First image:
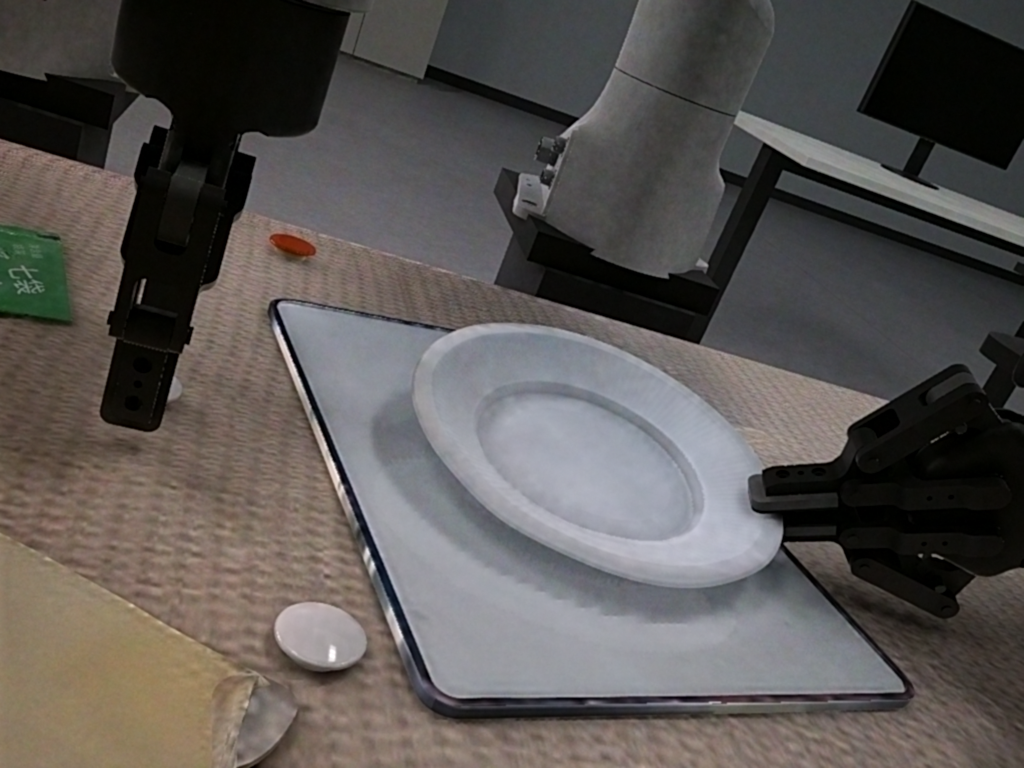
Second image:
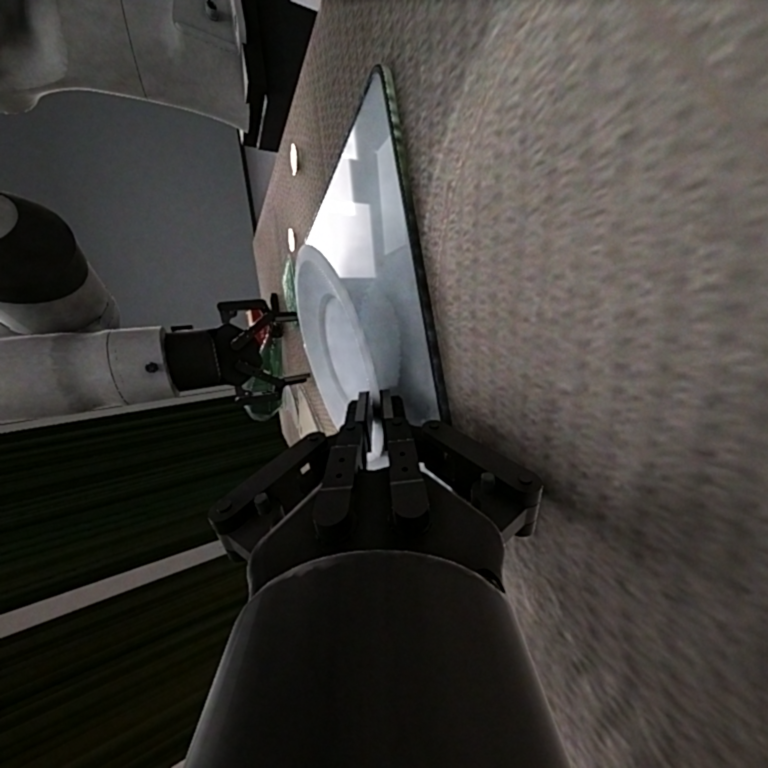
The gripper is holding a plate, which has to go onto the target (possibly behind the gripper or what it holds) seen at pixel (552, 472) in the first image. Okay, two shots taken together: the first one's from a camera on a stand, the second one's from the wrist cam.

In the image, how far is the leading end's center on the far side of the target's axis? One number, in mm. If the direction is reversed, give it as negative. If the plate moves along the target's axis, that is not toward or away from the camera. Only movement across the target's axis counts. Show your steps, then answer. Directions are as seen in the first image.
The first image: leading end at (586, 463), target at (552, 472)
The second image: leading end at (347, 358), target at (356, 344)
Let g be the gap along the axis, d the offset away from the first image's camera, and s the offset to the right in the first image
s ≈ 12.9 mm
In the first image it looks 10.2 mm out along the axis: 0.9 g + 0.43 d - 0.01 s = 10.2
In the second image it looks 11.5 mm across the axis (down is positive): -0.88 d + 0.48 s = 11.5
Solving: g = 14.4 mm, d = -6.0 mm
Answer: -6.0
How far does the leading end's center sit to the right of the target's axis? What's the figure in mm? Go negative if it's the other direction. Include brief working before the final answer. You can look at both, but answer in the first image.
Leading end at (586, 463), target at (552, 472)
Gap along the axis ≈ 14.3 mm
Pushed straight on, it lands at (575, 488)
Its miss has a component of 27.2 px right
Scale that way ≈ 2.11 px/mm
Offset = 27.2 / 2.11 = 12.9 mm
Answer: 12.9
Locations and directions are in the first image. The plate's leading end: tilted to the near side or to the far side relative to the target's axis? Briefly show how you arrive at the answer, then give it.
Leading end at (586, 463)
10 mm back along its center line: (595, 447)
If it were straight, that would be at (594, 445)
The difference has a component of 1.2 px to the near side
At about 0.86 px/mm, that's 1.2 / 0.86 = 1.4 mm
Its tail end leans asin(1.4 / 10) = 8° that way, so its leading end points to the far side
Answer: far side
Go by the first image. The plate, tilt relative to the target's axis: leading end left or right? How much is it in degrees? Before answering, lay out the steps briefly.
Leading end at (586, 463)
10 mm back along its center line: (595, 447)
If it were straight, that would be at (594, 445)
The difference has a component of 0.9 px right
At about 2.17 px/mm, that's 0.9 / 2.17 = 0.4 mm
Its tail end leans asin(0.4 / 10) = 2° that way, so its leading end points left
Answer: left, 2°
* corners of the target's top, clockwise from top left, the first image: (272, 299), (608, 361), (917, 695), (435, 703)
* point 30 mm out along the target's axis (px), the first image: (576, 419)
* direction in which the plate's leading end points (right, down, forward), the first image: [-0.35, 0.79, 0.50]
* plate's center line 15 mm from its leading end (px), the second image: (331, 363)
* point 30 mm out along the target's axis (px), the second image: (325, 348)
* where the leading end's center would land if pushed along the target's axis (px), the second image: (361, 356)
